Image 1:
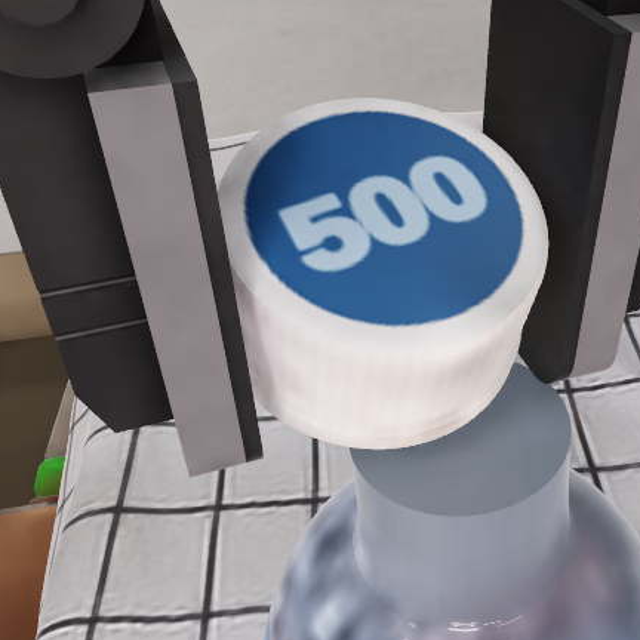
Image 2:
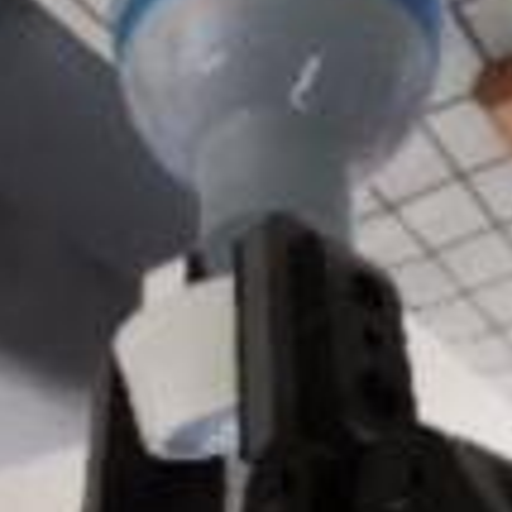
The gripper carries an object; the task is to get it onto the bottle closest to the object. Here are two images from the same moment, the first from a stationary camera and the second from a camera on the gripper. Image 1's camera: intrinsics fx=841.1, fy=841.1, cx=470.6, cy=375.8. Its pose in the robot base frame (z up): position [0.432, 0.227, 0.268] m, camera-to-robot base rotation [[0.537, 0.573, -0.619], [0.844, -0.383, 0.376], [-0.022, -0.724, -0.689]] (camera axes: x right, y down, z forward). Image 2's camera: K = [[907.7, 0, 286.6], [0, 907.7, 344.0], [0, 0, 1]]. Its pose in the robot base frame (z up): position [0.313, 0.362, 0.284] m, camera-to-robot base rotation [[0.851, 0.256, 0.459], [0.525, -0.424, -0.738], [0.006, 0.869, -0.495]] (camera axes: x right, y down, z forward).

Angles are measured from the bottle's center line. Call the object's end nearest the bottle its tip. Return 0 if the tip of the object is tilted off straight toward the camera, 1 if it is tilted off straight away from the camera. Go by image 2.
0
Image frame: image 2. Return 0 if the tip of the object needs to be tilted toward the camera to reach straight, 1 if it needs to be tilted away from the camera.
1
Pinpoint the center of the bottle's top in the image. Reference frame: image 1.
(459, 426)
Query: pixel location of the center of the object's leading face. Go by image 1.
(373, 317)
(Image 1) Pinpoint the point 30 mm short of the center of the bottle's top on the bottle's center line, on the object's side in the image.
(448, 193)
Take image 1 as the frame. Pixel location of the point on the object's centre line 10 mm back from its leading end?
(381, 259)
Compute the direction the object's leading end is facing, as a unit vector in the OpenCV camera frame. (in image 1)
[-0.18, 0.50, 0.85]
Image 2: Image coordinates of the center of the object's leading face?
(213, 321)
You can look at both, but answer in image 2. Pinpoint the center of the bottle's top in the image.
(278, 257)
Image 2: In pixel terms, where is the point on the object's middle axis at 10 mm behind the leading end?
(231, 380)
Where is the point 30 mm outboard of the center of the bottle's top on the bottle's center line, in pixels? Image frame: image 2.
(278, 427)
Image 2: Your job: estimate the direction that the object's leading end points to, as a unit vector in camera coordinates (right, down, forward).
[-0.30, -0.89, 0.33]
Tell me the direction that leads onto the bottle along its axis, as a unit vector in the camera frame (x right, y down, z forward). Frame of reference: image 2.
[-0.01, -0.87, 0.50]
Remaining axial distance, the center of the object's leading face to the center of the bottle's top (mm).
12.3 mm
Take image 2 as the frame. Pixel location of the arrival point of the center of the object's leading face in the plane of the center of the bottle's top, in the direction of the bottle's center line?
(216, 256)
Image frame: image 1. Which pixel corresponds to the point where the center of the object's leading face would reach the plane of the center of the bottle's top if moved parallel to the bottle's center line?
(383, 398)
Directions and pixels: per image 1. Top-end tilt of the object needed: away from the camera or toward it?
The top end needs tilting 17° away from the camera.
